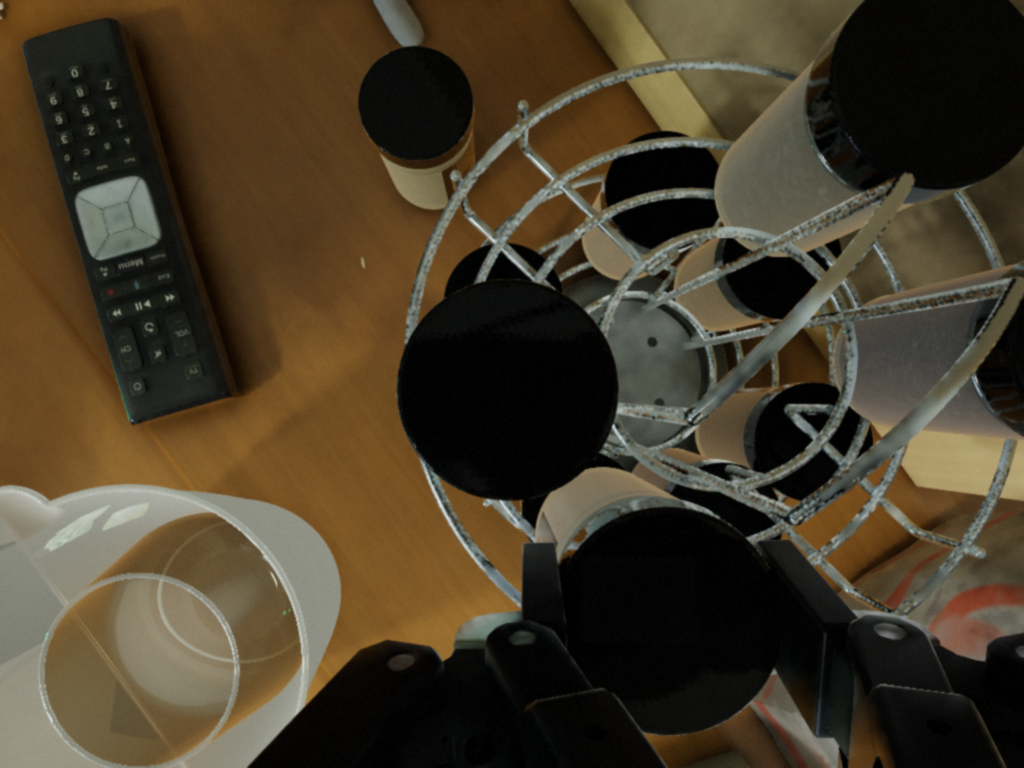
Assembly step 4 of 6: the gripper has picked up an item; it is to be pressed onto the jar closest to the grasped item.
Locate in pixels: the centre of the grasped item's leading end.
[657, 603]
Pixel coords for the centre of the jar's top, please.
[648, 591]
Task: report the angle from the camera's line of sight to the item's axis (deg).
18
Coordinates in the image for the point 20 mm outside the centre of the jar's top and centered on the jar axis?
[669, 618]
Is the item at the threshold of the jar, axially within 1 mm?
no
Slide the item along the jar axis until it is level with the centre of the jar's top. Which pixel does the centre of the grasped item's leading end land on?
[649, 593]
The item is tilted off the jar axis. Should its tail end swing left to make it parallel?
no
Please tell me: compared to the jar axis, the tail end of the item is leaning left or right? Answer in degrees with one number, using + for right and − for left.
-3
